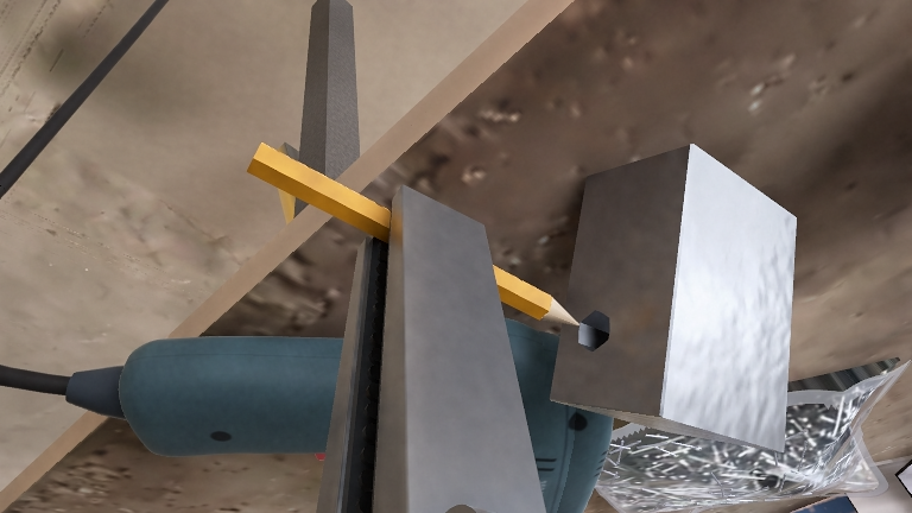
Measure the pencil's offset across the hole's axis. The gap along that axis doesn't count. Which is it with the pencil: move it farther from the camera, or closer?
Move it closer to the camera, 1.6 mm.
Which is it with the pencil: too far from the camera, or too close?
Too far from the camera, 1.6 mm.
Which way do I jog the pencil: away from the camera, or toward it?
toward
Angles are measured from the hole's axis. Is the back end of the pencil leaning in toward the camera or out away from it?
away
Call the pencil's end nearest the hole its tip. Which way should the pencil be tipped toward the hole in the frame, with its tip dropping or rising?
rising
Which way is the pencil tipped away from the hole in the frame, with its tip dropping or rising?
dropping
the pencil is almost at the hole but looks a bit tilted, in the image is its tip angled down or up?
its tip is angled down.
